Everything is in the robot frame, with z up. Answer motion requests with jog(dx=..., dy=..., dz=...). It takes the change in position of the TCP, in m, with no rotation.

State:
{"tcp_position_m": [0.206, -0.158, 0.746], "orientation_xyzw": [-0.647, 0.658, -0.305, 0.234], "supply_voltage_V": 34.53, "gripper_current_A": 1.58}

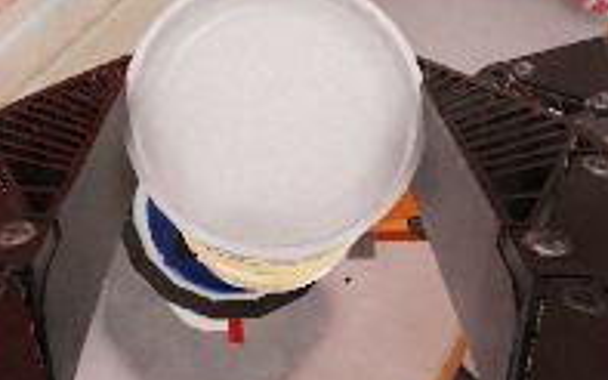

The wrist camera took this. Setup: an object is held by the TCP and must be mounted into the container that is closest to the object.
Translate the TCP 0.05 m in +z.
jog(dx=0.000, dy=0.000, dz=0.050)
